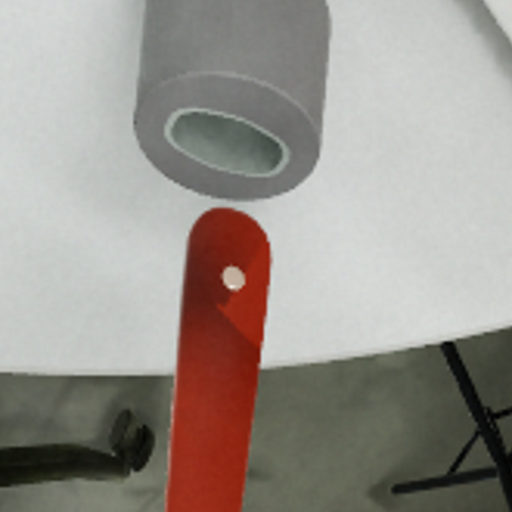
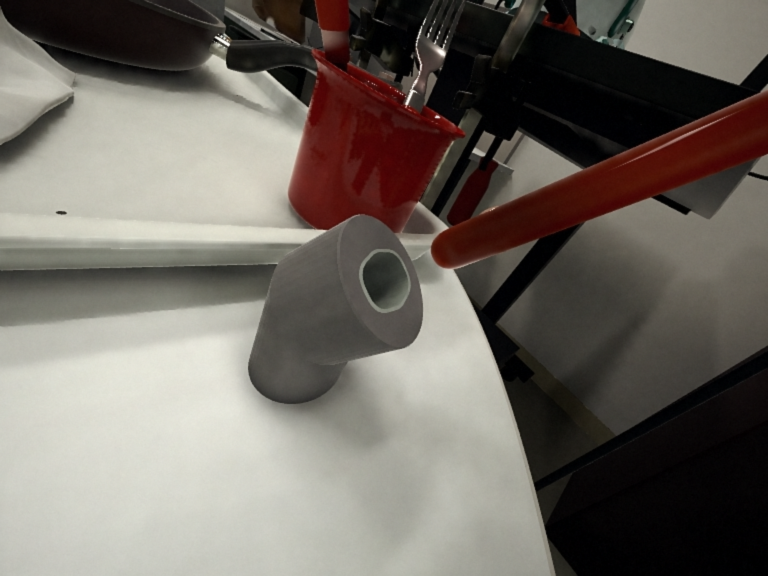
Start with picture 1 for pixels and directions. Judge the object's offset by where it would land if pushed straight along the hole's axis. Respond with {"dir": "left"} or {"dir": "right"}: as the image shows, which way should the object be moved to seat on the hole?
{"dir": "left"}

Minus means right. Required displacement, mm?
2.4 mm
